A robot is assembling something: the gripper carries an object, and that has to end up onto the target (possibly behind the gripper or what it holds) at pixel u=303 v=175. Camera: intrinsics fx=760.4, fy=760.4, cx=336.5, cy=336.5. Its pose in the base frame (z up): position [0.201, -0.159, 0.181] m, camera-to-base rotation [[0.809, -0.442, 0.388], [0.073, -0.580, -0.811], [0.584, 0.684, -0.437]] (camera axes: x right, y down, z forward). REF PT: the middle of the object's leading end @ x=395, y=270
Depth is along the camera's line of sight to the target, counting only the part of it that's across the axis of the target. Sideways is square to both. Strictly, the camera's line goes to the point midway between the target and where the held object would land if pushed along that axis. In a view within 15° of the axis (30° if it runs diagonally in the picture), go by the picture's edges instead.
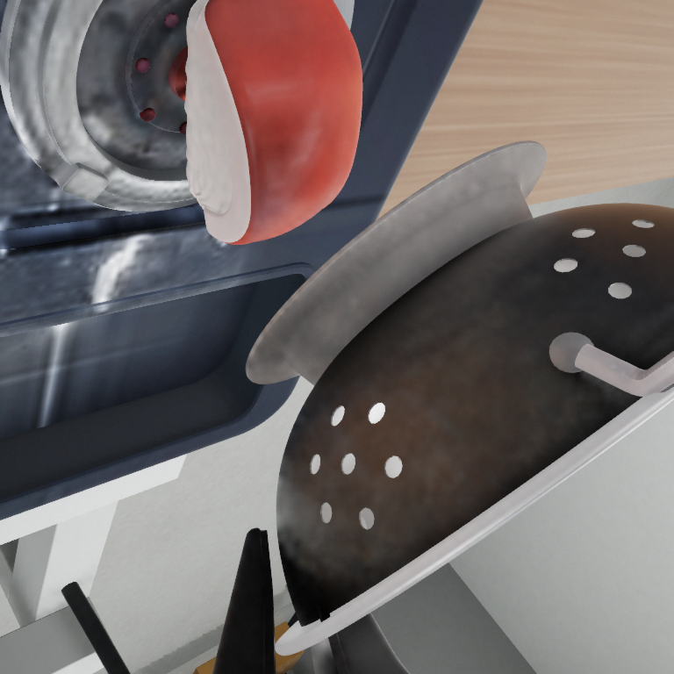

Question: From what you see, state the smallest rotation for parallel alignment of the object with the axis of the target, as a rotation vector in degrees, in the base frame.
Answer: [-14, -2, 0]

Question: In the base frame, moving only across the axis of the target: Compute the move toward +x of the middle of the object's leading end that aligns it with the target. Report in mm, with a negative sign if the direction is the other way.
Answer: +5

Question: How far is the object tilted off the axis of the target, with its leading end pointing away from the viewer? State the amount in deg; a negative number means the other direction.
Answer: -13

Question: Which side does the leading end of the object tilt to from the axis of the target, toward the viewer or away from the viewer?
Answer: Toward

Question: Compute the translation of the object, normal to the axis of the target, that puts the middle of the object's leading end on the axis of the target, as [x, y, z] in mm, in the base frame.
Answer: [4.7, -7.8, 0.0]

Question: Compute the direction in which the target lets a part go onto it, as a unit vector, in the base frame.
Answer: [0.00, 0.00, -1.00]

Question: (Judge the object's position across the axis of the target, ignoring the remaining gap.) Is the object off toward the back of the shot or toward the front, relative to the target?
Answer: Toward the front

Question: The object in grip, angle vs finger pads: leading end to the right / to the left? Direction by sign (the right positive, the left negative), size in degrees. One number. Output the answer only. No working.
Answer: -29
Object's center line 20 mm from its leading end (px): x=469, y=365
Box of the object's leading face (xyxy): [242, 138, 542, 379]
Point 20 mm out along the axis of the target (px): x=363, y=239
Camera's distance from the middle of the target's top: 15.3 cm
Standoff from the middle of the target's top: 34 mm
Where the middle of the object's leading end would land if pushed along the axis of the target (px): x=283, y=153
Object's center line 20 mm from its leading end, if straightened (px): x=474, y=353
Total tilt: 14°
